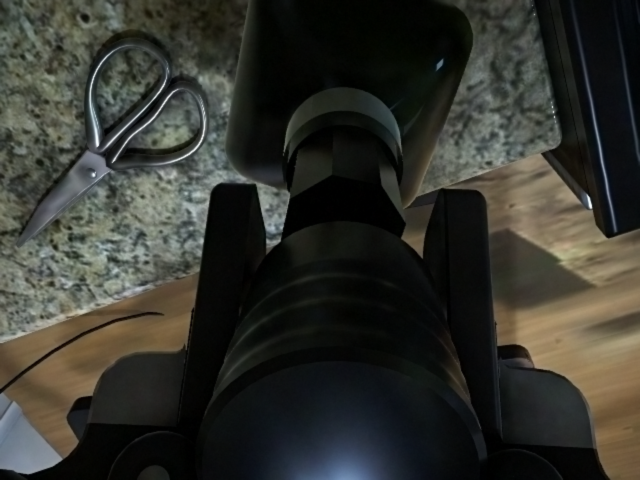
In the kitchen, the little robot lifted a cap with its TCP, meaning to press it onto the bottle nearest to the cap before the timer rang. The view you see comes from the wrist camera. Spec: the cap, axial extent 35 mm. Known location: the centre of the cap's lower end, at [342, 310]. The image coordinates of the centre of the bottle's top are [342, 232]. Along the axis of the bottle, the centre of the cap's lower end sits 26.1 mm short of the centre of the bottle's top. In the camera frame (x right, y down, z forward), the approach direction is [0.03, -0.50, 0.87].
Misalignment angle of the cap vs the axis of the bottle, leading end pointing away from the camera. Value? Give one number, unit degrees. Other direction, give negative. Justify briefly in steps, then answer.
If it were straight, the cap would be seen about 37° from end-on
It's seen about 29° from end-on
Its back end leans 37 - 29 = 8° nearer to the camera, so its leading end points further from the camera
=> 8

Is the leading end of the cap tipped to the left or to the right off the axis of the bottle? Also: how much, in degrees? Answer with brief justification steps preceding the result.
Leading end at [342, 310]
30 mm back along its center line: [340, 441]
If it were straight, that would be at [343, 468]
The difference has a component of 2.3 px to the left
At about 8.78 px/mm, that's 2.3 / 8.78 = 0.3 mm
Its back end leans asin(0.3 / 30) = 1° that way, so its leading end points to the right
=> Right, 1°
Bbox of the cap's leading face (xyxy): [248, 221, 438, 388]
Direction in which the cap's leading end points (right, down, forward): [0.04, -0.37, 0.93]
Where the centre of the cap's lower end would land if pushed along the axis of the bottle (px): [342, 231]
